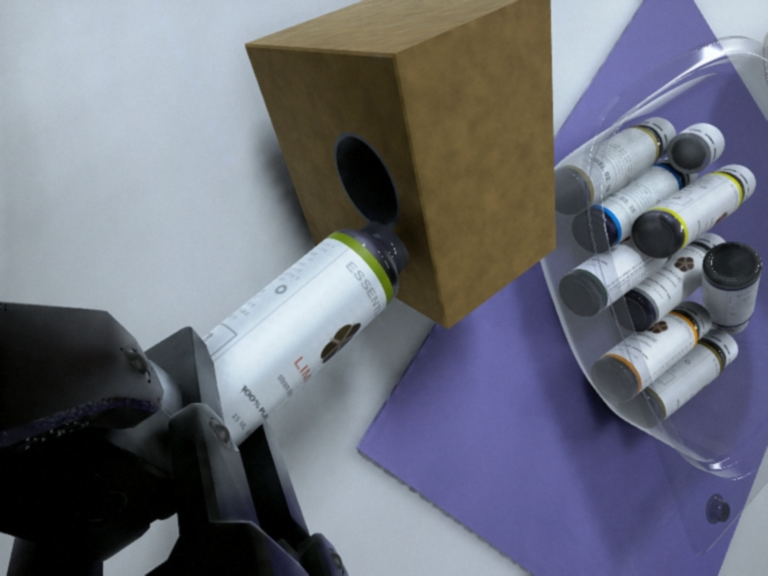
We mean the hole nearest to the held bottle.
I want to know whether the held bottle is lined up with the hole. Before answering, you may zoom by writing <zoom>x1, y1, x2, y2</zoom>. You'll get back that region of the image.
<zoom>110, 0, 530, 420</zoom>
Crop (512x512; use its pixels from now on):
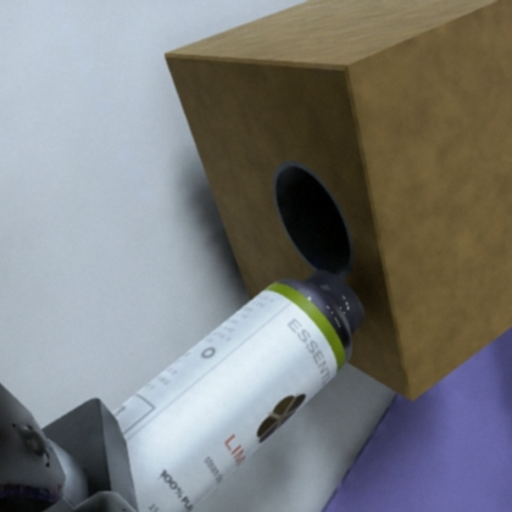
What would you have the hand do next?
Swing the held bottle's rear end 8° toward the top of the picture, pivoting on its leading end. Shift the held bottle 17.7 mm toward the top of the picture and 4.5 mm further from the camera. Then slide it straight in.
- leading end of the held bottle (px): [338, 299]
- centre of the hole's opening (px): [311, 223]
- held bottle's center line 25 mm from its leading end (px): [256, 370]
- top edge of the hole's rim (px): [281, 170]
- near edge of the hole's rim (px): [335, 204]
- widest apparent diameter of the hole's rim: 120 px
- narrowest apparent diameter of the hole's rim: 55 px
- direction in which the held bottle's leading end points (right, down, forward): [0.68, -0.62, 0.40]
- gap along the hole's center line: 6.0 mm
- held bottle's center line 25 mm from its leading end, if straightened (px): [245, 357]
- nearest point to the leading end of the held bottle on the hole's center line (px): [290, 234]
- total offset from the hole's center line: 18.3 mm
